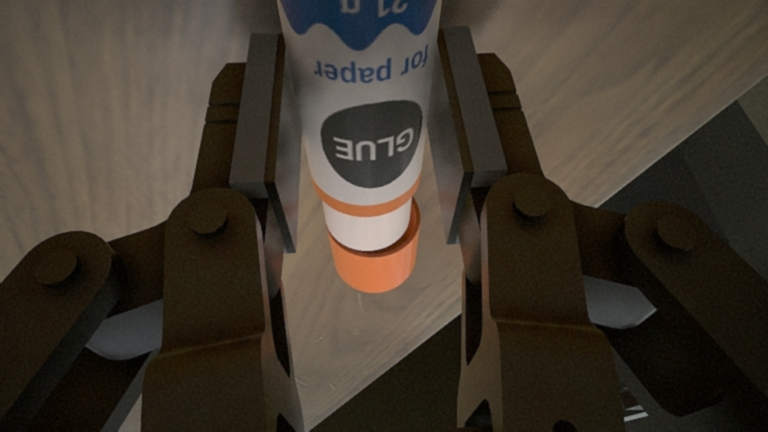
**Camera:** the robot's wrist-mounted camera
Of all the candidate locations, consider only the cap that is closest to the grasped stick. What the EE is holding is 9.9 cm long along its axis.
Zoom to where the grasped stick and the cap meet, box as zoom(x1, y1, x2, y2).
zoom(220, 0, 580, 360)
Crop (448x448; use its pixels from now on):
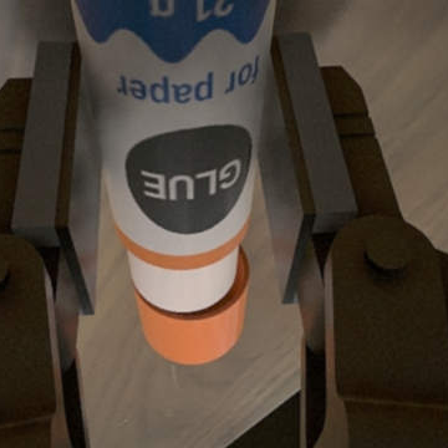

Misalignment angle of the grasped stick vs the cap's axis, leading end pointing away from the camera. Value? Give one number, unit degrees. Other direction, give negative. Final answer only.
1

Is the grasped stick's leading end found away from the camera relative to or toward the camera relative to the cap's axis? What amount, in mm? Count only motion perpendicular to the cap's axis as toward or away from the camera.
Toward, 0.2 mm

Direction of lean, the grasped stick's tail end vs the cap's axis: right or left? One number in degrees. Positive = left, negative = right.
-1

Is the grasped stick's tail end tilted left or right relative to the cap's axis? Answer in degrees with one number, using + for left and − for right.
-1

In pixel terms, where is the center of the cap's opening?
(190,268)

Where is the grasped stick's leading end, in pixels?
(183,266)

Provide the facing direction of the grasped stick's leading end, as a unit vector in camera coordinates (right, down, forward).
[-0.01, 0.54, 0.84]

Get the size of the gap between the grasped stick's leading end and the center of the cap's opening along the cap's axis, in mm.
1.6 mm

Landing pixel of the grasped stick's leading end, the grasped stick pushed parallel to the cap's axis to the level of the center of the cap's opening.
(183,269)

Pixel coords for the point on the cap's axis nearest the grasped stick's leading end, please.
(190,265)

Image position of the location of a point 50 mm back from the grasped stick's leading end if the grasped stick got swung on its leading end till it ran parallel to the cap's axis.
(174,98)
